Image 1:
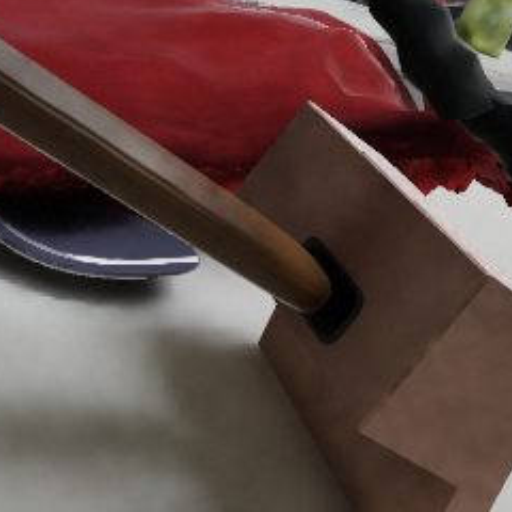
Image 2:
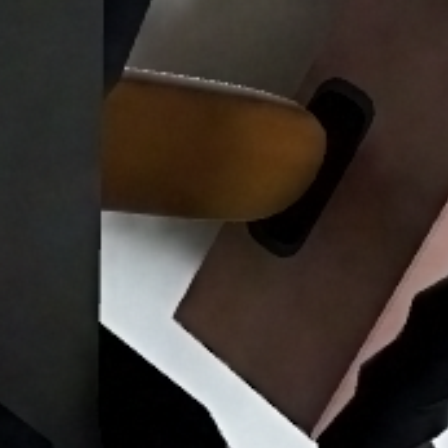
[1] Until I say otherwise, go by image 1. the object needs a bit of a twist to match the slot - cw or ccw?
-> ccw
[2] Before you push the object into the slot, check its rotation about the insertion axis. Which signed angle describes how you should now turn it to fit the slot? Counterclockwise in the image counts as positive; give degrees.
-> +5°
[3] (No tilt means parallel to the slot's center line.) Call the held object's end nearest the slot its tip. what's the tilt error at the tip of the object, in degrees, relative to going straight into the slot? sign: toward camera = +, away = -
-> -5°
